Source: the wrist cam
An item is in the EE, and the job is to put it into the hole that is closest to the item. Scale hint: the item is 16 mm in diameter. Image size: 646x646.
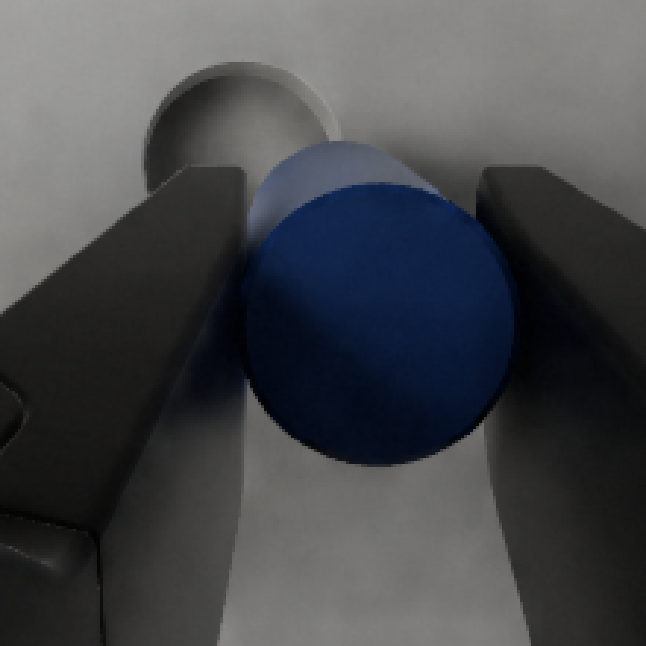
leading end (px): [340, 234]
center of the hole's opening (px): [243, 160]
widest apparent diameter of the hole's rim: 199 px
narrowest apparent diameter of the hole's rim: 195 px
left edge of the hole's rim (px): [143, 159]
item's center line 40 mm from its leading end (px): [369, 303]
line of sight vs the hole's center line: 7 degrees
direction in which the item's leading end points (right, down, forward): [-0.01, -0.07, 1.00]
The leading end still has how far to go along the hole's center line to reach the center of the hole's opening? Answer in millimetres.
Hard to tell when looking along the axis: about 1 to 16 mm. A look from the side would settle it.
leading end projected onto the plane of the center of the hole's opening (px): [335, 237]
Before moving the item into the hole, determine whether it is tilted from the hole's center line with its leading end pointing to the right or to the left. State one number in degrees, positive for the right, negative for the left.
4
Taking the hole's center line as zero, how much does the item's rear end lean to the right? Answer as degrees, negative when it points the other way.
-4
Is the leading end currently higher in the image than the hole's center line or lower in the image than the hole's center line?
lower
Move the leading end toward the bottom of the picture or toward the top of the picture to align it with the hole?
up
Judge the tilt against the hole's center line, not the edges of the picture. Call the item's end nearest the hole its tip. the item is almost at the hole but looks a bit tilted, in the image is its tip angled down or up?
its tip is angled up.
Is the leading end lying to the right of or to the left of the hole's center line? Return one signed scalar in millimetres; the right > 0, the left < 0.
8.0
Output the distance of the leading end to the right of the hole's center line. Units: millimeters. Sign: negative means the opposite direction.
8.0
